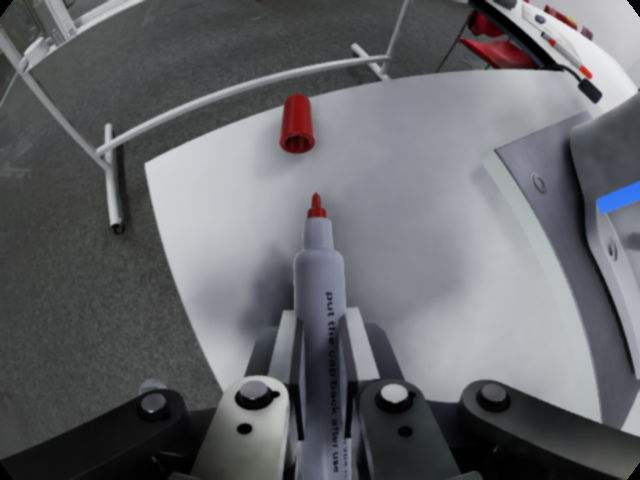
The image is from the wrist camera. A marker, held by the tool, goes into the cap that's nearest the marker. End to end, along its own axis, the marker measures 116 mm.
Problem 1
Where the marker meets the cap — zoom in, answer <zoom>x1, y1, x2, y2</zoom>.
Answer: <zoom>200, 80, 420, 300</zoom>
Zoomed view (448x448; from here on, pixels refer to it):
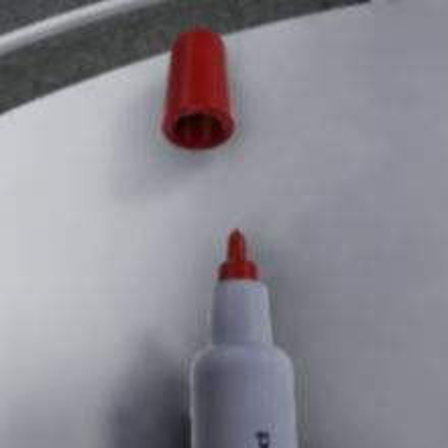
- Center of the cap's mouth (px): [198, 130]
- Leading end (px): [236, 227]
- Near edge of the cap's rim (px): [197, 114]
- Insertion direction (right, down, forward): [-0.04, -0.95, 0.30]
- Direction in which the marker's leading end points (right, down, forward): [-0.04, -0.95, 0.30]
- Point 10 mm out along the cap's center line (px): [198, 167]
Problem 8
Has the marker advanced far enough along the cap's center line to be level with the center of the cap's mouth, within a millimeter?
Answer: No
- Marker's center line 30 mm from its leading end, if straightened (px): [243, 388]
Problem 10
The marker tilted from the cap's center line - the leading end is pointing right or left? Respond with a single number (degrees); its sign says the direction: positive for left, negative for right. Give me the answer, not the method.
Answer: 0
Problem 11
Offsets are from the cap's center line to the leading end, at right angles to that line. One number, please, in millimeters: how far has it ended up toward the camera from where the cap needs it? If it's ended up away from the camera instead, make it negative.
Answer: +7 mm
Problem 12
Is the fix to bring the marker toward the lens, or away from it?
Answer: Away from the lens, 7 mm.
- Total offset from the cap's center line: 10 mm
